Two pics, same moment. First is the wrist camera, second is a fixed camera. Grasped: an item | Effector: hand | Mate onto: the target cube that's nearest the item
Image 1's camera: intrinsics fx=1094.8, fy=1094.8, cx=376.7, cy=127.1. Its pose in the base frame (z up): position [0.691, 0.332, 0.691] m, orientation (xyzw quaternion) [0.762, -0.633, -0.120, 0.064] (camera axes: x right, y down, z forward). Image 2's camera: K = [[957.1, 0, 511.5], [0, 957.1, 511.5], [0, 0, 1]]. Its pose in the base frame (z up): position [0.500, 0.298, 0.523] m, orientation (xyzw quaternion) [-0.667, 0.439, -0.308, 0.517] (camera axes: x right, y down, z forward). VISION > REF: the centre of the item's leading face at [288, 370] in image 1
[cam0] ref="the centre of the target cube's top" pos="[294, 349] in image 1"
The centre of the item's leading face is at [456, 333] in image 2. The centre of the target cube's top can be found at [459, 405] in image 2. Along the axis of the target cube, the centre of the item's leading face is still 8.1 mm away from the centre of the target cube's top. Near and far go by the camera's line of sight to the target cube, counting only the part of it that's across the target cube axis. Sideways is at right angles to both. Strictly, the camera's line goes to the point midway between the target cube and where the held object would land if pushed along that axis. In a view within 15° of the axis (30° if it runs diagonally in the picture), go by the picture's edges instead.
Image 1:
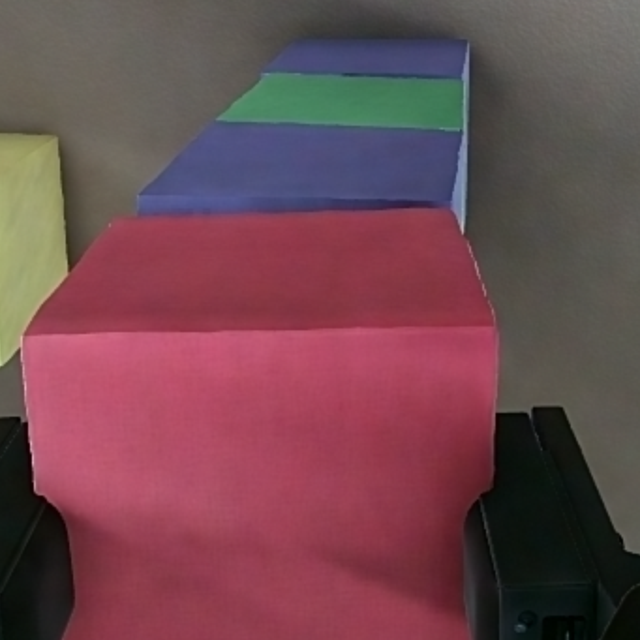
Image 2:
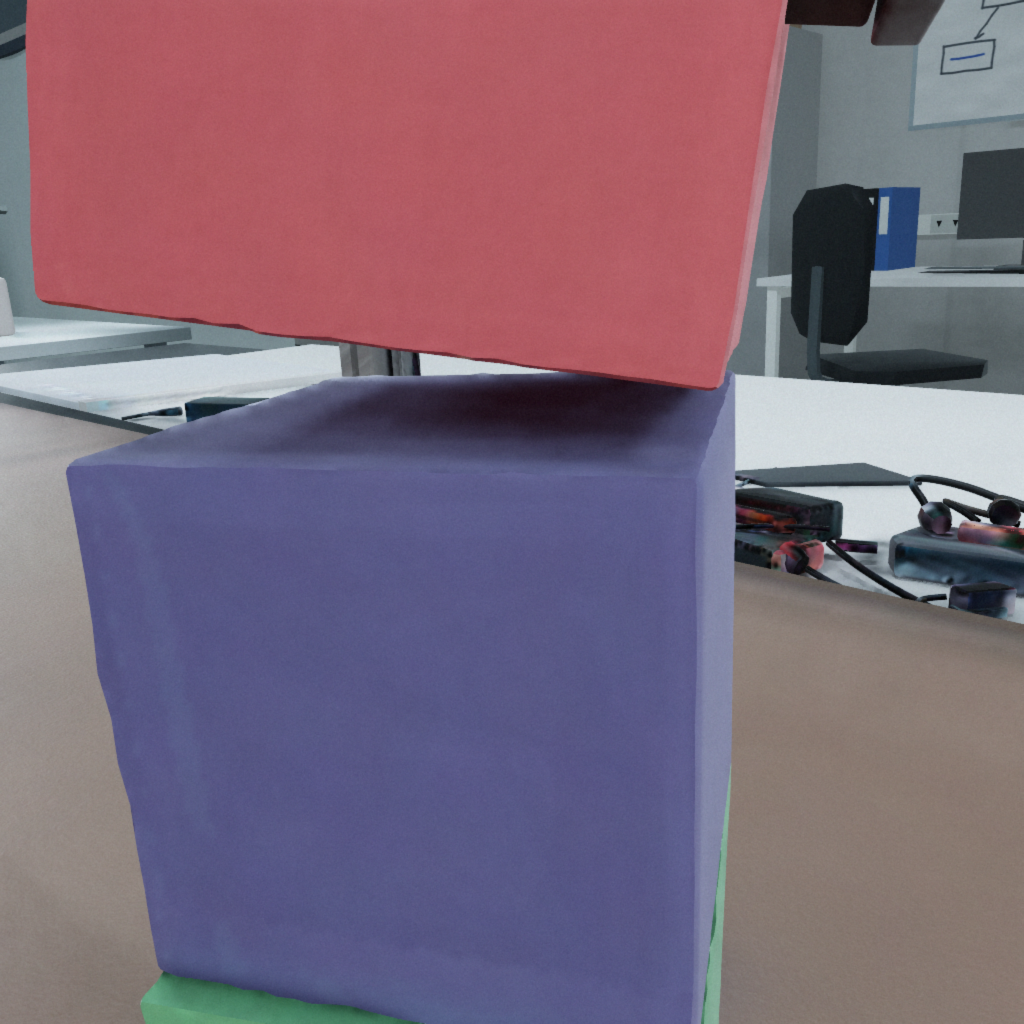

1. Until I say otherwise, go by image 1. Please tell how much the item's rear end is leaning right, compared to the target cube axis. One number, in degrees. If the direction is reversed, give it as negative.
6

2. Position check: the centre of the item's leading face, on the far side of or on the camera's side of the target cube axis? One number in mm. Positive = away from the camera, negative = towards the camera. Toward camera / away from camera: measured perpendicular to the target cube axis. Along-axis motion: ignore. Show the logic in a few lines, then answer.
Image 1: leading end at [288, 370], target cube at [294, 349]
Image 2: leading end at [456, 333], target cube at [459, 405]
Let g be the gap along the axis, d the offset away from image 1's camera, and s the offset to the right in image 1
s ≈ 0.3 mm
In image 1 it looks 3.9 mm out along the axis: 0.47 g + 0.88 d = 3.9
In image 2 it looks 8.0 mm out along the axis: 0.99 g - 0.13 d - 0.11 s = 8.0
Solving: g = 8.1 mm, d = 0.1 mm
Final answer: 0.1

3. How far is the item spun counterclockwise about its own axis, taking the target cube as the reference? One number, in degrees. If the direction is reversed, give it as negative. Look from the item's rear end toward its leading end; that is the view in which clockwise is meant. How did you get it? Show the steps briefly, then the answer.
Across its leading end, its midline runs from [120, 375] to [454, 364]
Matched to the target cube, that would run from [120, 372] to [454, 367]
So it's rolled about 1° counterclockwise
Final answer: 1

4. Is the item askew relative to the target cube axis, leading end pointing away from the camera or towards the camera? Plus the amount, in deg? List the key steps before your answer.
Leading end at [288, 370]
50 mm back along its center line: [271, 517]
If it were straight, that would be at [222, 539]
The difference has a component of 35.4 px towards the camera
At about 6.31 px/mm, that's 35.4 / 6.31 = 5.6 mm
Its rear end leans asin(5.6 / 50) = 6° that way, so its leading end points away from the camera
Final answer: 6 degrees away
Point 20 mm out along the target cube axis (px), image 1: [274, 401]
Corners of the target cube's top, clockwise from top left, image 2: [52, 462], [335, 370], [738, 367], [704, 476]
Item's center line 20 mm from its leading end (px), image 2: [473, 142]
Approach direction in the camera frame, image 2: [0.04, 0.96, 0.28]
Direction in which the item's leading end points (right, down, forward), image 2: [-0.11, 0.96, 0.25]
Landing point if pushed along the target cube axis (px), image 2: [460, 406]
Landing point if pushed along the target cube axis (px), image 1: [295, 350]
